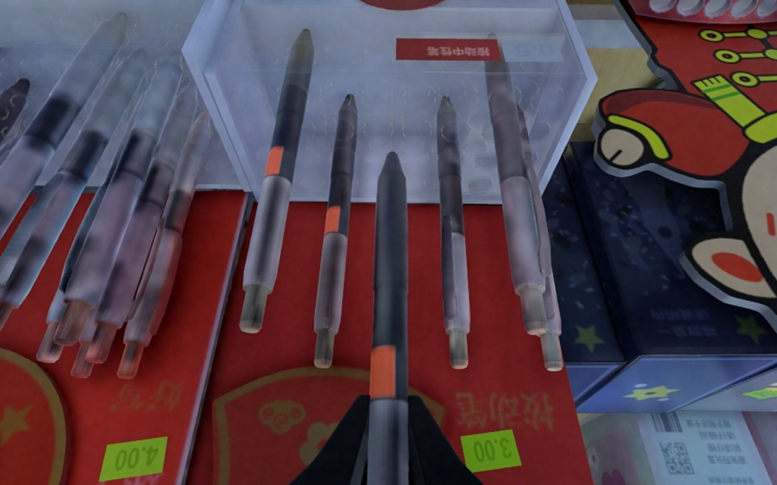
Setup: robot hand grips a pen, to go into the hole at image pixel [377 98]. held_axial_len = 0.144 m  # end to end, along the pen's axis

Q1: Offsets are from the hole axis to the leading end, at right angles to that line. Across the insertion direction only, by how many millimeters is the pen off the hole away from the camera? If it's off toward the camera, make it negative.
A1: +3 mm

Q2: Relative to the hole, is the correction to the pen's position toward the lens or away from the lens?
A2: Toward the lens

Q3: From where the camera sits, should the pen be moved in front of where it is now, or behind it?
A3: in front

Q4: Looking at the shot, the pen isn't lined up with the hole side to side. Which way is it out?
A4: Right
